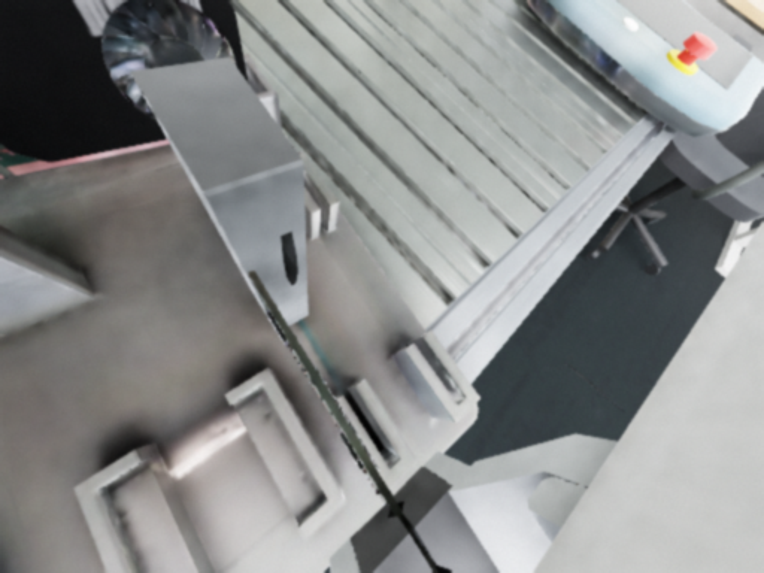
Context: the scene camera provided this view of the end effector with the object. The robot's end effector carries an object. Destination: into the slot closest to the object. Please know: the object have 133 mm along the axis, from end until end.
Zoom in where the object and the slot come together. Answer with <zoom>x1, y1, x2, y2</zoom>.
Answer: <zoom>50, 133, 490, 573</zoom>
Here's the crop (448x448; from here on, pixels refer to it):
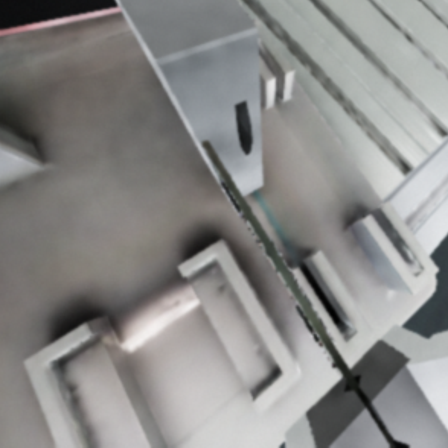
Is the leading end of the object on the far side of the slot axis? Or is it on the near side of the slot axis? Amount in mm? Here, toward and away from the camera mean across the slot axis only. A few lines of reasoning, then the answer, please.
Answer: Leading end at [215, 163], slot at [245, 133]
Gap along the axis ≈ 1.5 mm
Pushed straight in, it lands at [212, 159]
Its miss has a component of 7.4 px to the far side
Scale that way ≈ 1.46 px/mm
Offset = 7.4 / 1.46 = 5.1 mm
Final answer: 5.1 mm to the far side
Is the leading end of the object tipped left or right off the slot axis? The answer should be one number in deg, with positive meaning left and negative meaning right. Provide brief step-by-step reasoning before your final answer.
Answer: Leading end at [215, 163]
50 mm back along its center line: [313, 326]
If it were straight, that would be at [314, 326]
The difference has a component of 0.0 px right
At about 4.35 px/mm, that's 0.0 / 4.35 = 0.0 mm
Its tail end leans asin(0.0 / 50) = 0° that way
Final answer: 0
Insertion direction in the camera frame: [-0.57, -0.80, 0.18]
